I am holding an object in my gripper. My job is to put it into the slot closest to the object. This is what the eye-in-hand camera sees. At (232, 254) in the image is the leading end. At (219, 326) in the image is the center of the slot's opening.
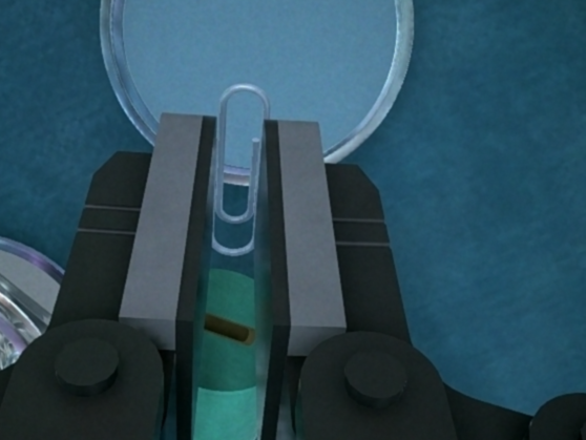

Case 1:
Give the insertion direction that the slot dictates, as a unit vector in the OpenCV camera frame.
[-0.21, 0.66, 0.72]
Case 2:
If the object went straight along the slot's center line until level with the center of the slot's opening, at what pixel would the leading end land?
(218, 304)
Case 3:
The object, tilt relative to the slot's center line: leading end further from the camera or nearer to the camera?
nearer
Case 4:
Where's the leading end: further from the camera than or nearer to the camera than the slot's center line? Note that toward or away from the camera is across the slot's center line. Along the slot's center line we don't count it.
further
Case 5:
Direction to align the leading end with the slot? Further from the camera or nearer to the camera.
nearer
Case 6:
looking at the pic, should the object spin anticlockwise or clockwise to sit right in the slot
clockwise
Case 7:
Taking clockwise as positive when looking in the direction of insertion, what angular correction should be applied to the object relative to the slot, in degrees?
13°
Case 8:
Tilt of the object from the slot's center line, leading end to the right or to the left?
right
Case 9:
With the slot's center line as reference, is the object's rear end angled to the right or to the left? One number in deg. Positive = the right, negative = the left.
-9
